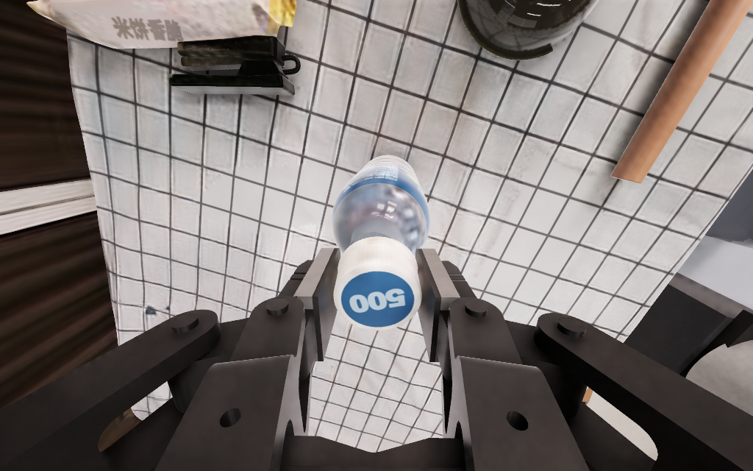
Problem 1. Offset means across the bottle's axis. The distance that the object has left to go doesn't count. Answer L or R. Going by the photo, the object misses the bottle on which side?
R
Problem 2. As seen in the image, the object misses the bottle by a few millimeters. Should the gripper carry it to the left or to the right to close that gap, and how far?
To the left, 2.6 mm
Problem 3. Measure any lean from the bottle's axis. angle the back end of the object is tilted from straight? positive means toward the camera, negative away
-7°
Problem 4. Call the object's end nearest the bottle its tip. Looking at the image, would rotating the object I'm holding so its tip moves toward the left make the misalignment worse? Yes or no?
Yes
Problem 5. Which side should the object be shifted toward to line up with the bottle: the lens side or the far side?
the far side
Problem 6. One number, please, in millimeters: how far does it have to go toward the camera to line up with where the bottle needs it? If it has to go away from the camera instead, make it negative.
-3.4 mm
